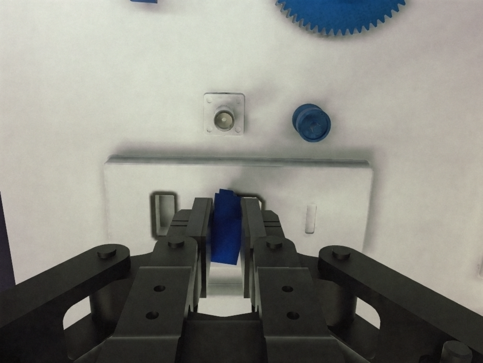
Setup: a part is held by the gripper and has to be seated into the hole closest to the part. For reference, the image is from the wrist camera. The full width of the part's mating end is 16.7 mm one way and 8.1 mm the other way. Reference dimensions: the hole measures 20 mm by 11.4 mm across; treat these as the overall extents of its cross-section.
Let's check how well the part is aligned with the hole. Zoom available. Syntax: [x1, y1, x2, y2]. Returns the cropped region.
[160, 150, 280, 270]
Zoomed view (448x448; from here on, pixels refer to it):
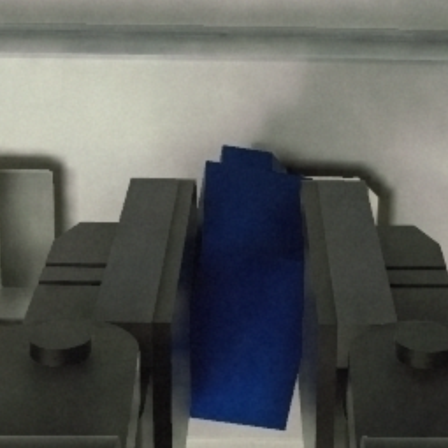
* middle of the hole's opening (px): (329, 254)
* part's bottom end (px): (243, 211)
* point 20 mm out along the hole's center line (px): (338, 330)
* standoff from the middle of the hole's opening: 3 mm
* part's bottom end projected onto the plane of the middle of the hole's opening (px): (243, 200)
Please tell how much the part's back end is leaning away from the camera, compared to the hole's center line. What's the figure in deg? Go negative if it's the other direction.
9
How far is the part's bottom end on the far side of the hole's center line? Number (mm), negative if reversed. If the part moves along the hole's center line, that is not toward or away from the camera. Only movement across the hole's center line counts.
-8
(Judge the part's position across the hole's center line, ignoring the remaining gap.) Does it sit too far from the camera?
No.
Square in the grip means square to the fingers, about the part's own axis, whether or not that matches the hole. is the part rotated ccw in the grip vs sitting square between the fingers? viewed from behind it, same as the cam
no
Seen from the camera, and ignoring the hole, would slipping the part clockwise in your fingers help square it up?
No
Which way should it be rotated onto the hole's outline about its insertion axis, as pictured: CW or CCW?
CCW
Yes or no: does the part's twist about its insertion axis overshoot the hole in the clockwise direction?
Yes
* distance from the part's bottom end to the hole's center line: 12 mm
